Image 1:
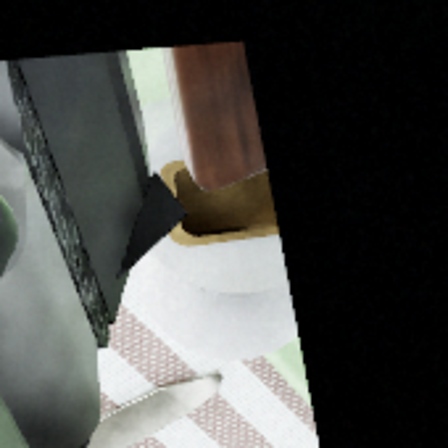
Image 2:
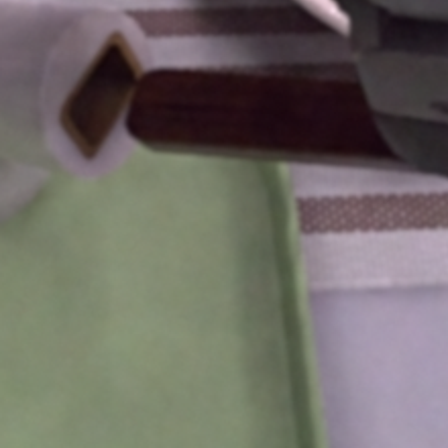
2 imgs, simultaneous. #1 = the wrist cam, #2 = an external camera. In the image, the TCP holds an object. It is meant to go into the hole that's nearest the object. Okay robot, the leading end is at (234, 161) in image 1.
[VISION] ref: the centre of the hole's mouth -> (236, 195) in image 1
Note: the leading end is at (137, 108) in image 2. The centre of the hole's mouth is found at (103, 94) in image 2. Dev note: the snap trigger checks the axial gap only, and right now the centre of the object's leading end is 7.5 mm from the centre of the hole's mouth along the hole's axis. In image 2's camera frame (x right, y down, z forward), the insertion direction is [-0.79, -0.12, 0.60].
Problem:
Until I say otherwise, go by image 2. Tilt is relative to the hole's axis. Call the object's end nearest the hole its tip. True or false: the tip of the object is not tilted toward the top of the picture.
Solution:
True

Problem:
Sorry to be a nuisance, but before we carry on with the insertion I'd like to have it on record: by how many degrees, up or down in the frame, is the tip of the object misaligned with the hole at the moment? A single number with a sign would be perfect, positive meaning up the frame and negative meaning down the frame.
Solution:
-4.7°

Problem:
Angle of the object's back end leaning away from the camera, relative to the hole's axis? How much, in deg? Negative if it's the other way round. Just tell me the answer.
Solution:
+3.8

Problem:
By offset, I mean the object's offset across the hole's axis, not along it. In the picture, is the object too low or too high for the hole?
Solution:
It's too low in the picture.

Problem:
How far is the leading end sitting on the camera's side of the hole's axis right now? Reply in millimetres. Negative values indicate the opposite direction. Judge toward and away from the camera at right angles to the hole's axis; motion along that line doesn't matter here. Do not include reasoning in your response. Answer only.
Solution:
-2.4

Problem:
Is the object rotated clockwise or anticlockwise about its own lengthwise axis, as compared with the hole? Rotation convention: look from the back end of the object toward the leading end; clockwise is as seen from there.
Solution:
Anticlockwise

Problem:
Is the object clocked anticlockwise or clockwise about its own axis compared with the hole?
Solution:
Anticlockwise

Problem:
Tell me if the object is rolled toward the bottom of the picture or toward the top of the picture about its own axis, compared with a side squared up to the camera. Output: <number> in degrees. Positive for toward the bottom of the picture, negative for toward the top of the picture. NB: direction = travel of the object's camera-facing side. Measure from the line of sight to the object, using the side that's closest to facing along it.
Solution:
-22.5
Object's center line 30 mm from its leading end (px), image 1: (219, 71)
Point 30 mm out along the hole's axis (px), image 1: (242, 111)
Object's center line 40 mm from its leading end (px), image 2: (325, 123)
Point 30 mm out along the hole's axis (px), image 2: (226, 115)
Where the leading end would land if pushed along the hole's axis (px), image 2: (109, 102)
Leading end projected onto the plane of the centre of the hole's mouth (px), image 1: (233, 180)
